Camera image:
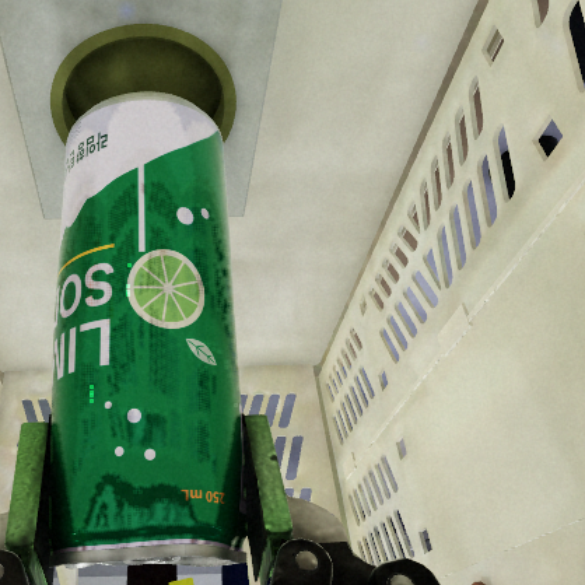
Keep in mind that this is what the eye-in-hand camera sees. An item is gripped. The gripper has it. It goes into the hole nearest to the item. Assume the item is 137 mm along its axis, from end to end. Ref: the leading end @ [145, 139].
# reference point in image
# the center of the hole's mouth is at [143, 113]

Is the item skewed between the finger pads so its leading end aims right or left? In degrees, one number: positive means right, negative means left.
1
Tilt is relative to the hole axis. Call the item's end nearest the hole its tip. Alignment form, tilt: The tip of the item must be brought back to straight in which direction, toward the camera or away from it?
The tip must be brought back 10° away from the camera.
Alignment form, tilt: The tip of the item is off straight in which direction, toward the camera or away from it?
The tip is off straight by 10° toward the camera.
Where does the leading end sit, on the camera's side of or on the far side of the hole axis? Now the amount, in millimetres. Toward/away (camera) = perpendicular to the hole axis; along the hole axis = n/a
5.3 mm to the far side
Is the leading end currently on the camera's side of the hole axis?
No
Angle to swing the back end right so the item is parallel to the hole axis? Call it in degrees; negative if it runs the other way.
0
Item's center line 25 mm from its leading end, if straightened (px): [145, 192]
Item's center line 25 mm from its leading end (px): [145, 202]
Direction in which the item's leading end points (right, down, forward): [-0.02, -0.94, 0.34]
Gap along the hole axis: 6.6 mm
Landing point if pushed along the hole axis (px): [145, 127]
